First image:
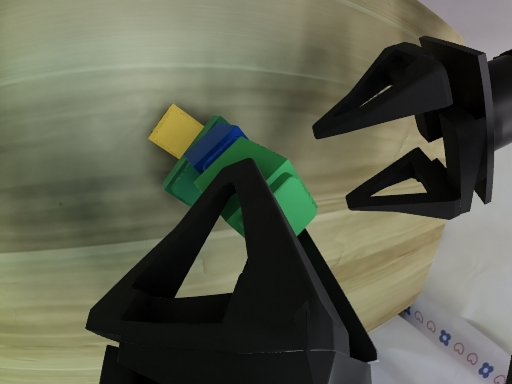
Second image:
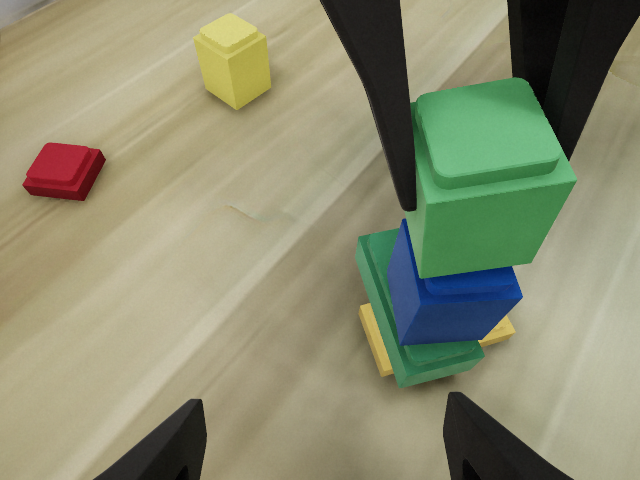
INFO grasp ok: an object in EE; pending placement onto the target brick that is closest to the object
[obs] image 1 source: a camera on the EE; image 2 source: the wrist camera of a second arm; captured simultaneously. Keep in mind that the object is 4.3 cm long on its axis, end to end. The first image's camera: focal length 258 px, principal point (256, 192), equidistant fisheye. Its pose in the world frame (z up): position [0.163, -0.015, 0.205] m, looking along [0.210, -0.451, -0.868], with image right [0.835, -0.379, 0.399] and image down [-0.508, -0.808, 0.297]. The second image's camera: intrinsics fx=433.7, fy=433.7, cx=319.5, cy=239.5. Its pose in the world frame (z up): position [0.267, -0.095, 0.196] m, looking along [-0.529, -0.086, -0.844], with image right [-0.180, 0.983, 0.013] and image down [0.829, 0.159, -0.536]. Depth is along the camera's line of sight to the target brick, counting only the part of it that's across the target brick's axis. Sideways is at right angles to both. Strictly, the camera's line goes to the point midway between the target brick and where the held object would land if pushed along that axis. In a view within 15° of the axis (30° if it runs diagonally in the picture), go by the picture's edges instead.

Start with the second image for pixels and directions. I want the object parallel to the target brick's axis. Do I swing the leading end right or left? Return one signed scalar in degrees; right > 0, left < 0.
-7

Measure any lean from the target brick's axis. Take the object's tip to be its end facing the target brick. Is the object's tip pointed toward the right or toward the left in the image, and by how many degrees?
Toward the right, 7°

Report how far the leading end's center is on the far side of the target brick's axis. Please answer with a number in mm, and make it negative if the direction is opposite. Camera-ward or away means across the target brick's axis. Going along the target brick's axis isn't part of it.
3

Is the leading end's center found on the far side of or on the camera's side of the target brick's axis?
far side

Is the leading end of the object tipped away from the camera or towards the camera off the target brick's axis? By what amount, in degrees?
away, 6°

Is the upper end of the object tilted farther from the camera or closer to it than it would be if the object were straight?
closer
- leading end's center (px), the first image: (235, 178)
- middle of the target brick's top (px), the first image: (237, 168)
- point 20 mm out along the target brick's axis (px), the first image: (251, 178)
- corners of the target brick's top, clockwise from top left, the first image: (201, 168), (240, 132), (269, 168), (234, 202)
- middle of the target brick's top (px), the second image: (464, 248)
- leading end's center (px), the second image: (461, 226)
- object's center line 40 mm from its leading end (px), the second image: (482, 133)
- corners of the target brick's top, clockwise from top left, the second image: (413, 215), (493, 211), (519, 283), (431, 289)
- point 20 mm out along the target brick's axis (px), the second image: (485, 210)
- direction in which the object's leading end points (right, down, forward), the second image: [0.15, 0.51, 0.85]
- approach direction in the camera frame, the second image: [-0.01, 0.54, 0.84]
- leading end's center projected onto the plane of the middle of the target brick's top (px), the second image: (456, 235)
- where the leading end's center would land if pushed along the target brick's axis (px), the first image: (232, 176)
